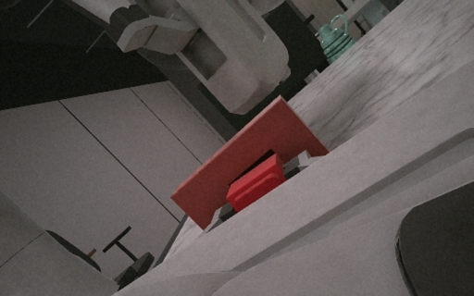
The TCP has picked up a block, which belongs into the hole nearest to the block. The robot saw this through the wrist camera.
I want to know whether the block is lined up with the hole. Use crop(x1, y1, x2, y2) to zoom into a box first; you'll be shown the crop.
crop(170, 126, 340, 296)
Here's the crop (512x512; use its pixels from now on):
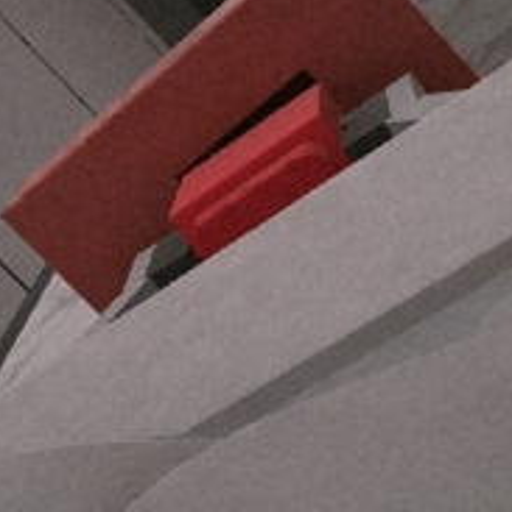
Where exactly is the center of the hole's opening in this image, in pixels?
[296, 186]
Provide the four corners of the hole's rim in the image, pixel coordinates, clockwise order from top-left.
[174, 177], [303, 67], [421, 194], [289, 296]
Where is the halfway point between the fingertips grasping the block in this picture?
[296, 194]
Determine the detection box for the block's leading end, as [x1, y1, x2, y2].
[182, 81, 422, 301]
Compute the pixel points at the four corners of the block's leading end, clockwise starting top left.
[182, 176], [319, 81], [422, 214], [284, 301]
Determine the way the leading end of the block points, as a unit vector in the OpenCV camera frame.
[0.12, -0.26, 0.96]
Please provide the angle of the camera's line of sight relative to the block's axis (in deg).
23
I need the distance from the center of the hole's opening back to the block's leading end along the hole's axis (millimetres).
0.7
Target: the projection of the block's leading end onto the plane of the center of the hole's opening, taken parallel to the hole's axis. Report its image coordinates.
[301, 193]
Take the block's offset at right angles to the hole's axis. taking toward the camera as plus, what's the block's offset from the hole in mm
-1.5 mm
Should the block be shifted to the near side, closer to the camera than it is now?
Yes
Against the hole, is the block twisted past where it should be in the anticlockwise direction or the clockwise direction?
clockwise
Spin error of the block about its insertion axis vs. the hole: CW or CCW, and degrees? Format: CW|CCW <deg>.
CW 5
